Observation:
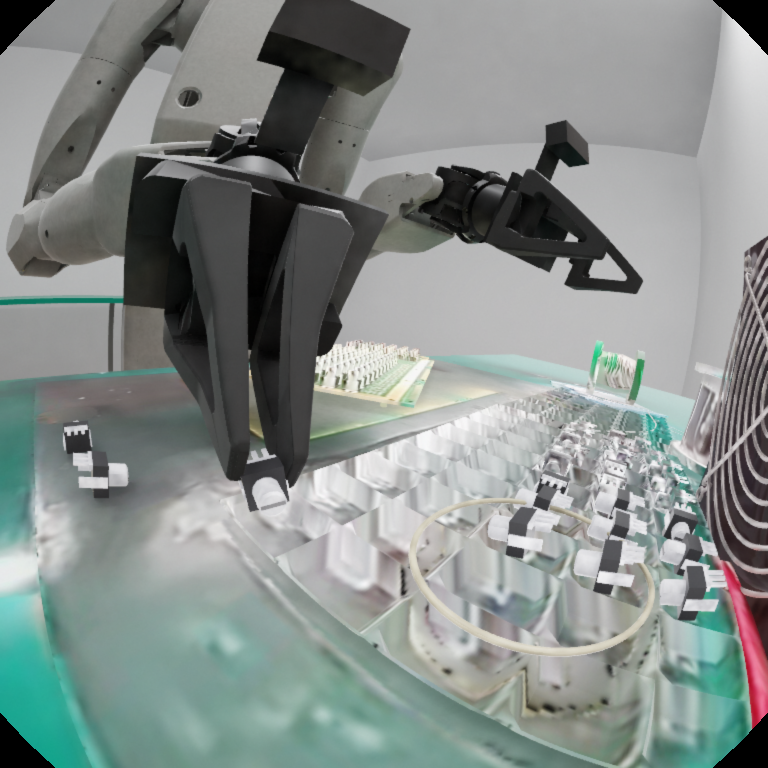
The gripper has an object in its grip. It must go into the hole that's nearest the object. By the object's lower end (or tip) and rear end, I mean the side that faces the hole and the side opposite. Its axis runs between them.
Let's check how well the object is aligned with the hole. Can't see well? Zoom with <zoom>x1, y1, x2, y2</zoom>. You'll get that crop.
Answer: <zoom>120, 390, 330, 600</zoom>
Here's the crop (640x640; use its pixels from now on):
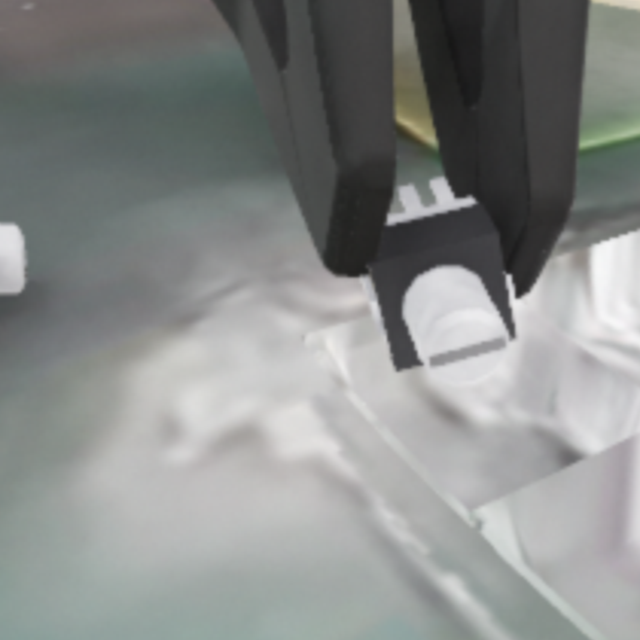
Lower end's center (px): (449, 339)
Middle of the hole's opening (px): (481, 380)
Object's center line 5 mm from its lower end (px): (437, 285)
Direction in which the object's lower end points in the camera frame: [0.01, 0.95, 0.32]
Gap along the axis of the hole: 3 mm
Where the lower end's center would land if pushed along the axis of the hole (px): (449, 367)
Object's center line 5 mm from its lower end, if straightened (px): (449, 282)
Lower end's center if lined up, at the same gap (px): (481, 351)
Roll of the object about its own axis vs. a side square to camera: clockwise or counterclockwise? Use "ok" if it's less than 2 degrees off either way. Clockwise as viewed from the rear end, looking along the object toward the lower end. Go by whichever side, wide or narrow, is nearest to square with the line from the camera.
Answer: Counterclockwise
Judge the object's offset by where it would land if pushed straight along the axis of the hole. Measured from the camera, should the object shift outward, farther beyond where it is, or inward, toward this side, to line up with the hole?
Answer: Inward
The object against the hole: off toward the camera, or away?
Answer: away
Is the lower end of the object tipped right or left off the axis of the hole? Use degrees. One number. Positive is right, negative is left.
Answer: 10
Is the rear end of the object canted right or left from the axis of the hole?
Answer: Left
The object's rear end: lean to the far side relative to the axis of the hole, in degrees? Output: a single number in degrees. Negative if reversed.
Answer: -4
